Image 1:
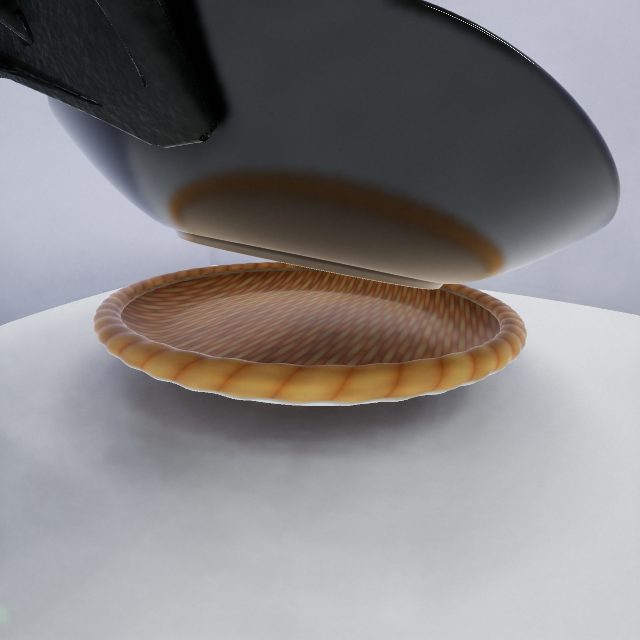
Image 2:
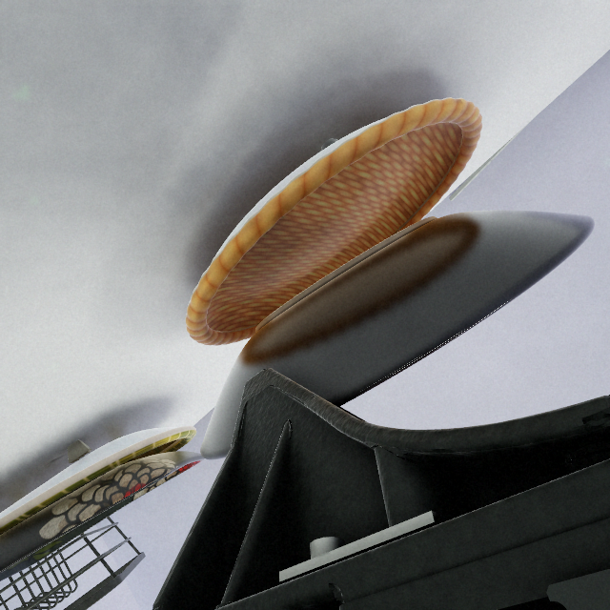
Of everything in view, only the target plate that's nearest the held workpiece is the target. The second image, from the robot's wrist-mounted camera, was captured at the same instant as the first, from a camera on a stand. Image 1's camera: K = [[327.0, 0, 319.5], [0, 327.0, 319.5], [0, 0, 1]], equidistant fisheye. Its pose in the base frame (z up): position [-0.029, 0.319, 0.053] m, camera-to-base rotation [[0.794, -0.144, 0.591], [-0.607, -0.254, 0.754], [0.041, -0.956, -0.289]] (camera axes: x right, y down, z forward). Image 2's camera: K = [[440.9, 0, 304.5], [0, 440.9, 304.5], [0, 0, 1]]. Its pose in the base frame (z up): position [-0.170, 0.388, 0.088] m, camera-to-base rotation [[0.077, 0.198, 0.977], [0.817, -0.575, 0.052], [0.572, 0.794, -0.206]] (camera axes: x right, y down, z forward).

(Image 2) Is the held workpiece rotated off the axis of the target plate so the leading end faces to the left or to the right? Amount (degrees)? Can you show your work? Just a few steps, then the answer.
Leading end at [342, 274]
30 mm back along its center line: [374, 324]
If it were straight, that would be at [378, 322]
The difference has a component of 5.2 px to the left
At about 2.02 px/mm, that's 5.2 / 2.02 = 2.6 mm
Its rear end leans asin(2.6 / 30) = 5° that way, so its leading end points to the right
Answer: Right, 5°

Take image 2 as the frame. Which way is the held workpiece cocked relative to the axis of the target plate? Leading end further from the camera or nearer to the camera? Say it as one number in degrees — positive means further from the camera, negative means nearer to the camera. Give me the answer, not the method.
-8

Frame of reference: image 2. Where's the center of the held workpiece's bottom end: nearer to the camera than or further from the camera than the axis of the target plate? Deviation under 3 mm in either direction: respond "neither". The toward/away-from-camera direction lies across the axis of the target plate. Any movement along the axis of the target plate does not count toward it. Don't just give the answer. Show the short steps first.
Image 2: leading end at [342, 274], target plate at [340, 249]
Image 1: leading end at [309, 256], target plate at [312, 285]
Let g be the gap along the axis, d the offset away from image 2's camera, and s the offset to the right in image 2
s ≈ -7.2 mm
In image 2 it looks 10.8 mm out along the axis: 0.97 g + 0.26 d = 10.8
In image 1 it looks -1.9 mm across the axis (right is positive): 0.68 d - 0.73 s = -1.9
Solving: g = 14.0 mm, d = -10.5 mm
Answer: Nearer

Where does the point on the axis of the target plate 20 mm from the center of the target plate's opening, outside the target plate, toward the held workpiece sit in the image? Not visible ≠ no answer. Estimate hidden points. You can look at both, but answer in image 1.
[314, 240]

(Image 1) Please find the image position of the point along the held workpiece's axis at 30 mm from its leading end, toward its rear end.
[324, 183]

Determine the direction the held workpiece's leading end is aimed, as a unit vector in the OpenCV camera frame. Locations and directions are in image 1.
[-0.20, 0.95, 0.23]

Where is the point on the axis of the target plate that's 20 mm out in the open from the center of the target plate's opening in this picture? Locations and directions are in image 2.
[363, 278]

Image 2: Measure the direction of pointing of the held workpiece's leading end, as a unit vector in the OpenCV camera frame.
[-0.53, -0.85, 0.05]

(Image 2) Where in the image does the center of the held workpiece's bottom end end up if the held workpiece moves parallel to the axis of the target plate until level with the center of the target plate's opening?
[326, 253]

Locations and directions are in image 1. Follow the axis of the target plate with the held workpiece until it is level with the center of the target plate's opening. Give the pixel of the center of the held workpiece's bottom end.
[308, 291]
